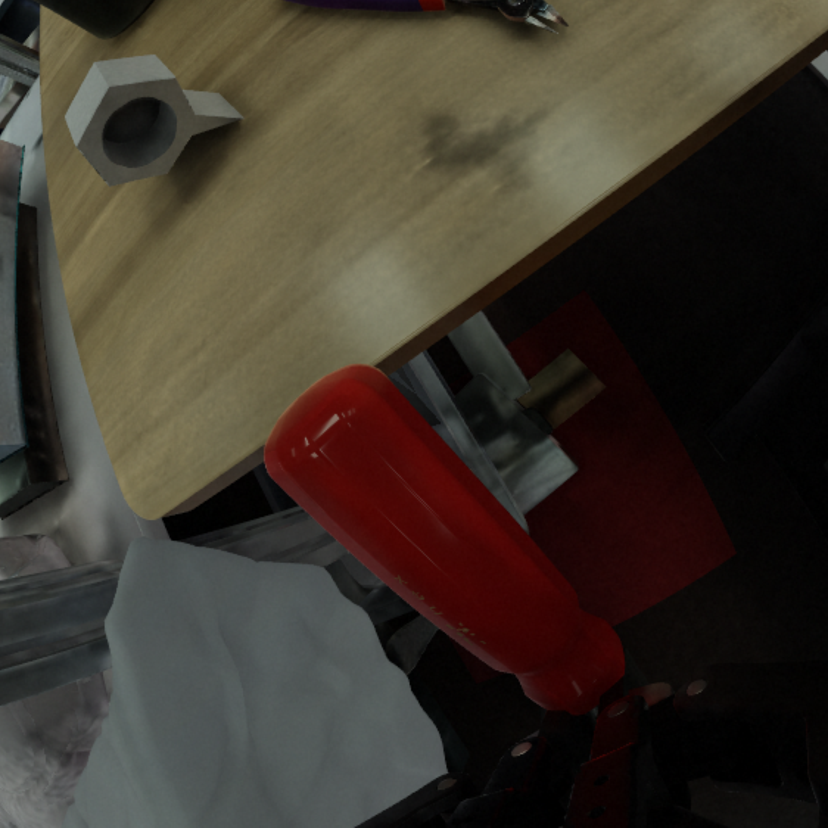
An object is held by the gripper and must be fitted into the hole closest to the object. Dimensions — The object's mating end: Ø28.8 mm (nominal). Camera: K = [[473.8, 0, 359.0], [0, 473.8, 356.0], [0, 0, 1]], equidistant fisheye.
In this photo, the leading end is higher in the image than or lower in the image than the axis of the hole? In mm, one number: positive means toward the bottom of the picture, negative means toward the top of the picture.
-17.3
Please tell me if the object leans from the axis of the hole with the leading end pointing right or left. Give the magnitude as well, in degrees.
11° left
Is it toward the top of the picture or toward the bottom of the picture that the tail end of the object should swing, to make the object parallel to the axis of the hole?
up
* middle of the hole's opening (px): (140, 133)
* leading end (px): (299, 396)
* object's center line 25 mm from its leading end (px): (388, 488)
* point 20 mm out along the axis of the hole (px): (156, 158)
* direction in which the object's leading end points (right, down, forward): [-0.67, -0.74, -0.12]
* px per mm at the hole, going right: 2.7
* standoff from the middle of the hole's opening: 127.3 mm
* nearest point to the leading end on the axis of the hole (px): (327, 411)
